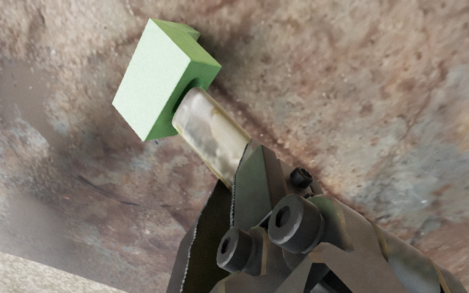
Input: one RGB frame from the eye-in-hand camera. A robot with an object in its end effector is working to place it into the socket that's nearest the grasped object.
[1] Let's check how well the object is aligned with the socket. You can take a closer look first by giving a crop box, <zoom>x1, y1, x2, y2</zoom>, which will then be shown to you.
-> <zoom>130, 30, 270, 170</zoom>
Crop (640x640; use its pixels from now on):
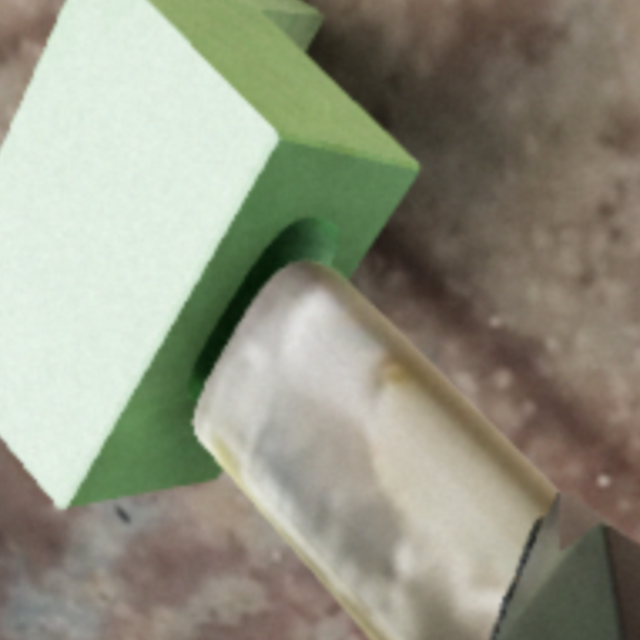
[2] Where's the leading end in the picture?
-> (258, 349)
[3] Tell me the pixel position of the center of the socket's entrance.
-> (262, 315)
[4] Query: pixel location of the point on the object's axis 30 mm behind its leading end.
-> (438, 540)
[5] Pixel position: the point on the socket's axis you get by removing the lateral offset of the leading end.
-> (277, 331)
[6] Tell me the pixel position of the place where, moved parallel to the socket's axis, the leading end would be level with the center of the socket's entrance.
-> (243, 334)
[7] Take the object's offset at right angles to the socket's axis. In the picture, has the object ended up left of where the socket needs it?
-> Yes
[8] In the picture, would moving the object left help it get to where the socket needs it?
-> No
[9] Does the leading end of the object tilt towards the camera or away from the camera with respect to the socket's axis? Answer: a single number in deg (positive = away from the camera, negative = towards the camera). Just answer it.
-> 7
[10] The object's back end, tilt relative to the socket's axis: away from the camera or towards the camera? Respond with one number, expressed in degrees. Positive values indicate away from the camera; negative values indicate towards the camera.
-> -7
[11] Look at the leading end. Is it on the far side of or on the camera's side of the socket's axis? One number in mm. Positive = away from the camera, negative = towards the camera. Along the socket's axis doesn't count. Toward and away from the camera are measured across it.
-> 0.1
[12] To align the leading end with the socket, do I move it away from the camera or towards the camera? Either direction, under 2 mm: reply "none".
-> none
